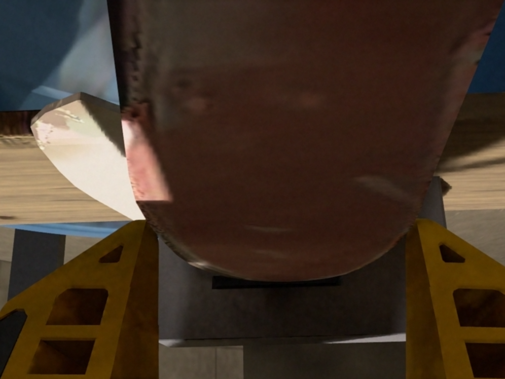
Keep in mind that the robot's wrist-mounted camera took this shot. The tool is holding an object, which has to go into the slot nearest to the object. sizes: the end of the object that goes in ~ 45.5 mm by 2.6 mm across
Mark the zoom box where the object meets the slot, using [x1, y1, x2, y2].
[120, 70, 390, 340]
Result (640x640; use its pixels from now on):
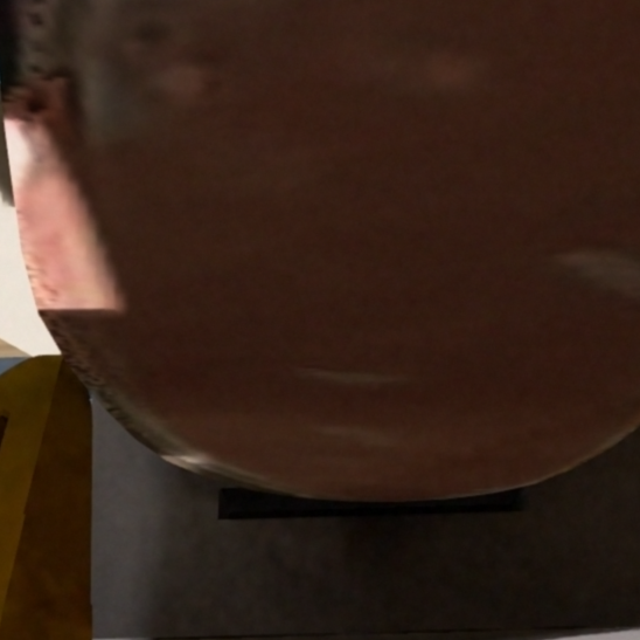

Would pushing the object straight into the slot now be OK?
Not yet. Roll the object 2.4° anticlockwise, as seen from its rear end. Then slide it straight in.

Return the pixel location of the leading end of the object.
(371, 492)

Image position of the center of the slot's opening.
(373, 499)

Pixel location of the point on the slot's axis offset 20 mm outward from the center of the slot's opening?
(377, 474)

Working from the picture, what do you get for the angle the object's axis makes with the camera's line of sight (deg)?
8.3°

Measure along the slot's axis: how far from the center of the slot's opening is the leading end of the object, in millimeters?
Can't tell exactly from nearly end-on: probably 0 to 10 mm. A look from the side would help.

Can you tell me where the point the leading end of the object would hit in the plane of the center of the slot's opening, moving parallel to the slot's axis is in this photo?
(370, 495)

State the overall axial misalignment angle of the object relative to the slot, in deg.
2.0°
